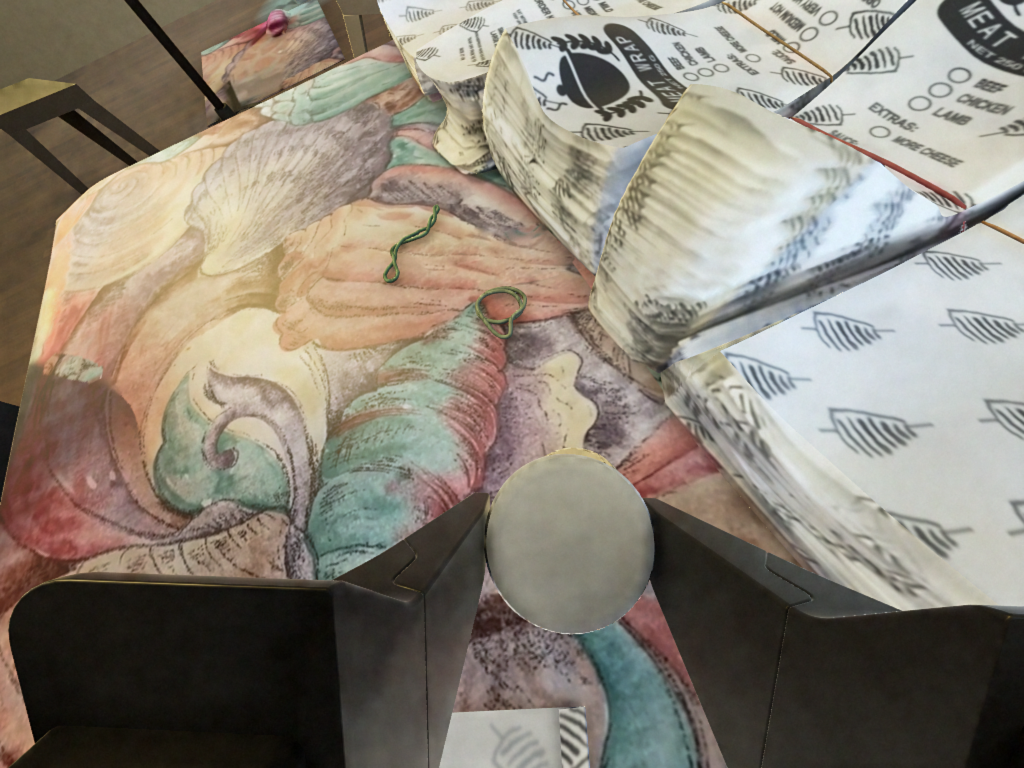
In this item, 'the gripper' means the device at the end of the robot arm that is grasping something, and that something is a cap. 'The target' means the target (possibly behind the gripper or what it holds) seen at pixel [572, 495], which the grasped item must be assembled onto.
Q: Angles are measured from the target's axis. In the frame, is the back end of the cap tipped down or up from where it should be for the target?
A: down
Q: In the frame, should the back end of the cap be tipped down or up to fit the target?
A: up
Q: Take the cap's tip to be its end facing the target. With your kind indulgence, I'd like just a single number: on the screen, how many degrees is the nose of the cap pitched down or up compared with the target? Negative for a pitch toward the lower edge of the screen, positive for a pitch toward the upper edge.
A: +15°
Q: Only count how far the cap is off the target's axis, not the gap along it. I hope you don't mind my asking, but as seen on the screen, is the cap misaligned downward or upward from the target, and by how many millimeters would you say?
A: Downward, 15.8 mm
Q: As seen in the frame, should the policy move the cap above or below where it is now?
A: Above
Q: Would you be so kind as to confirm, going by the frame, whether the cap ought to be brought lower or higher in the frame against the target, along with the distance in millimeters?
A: Higher, 15.8 mm
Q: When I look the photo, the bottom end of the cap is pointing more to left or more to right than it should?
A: left
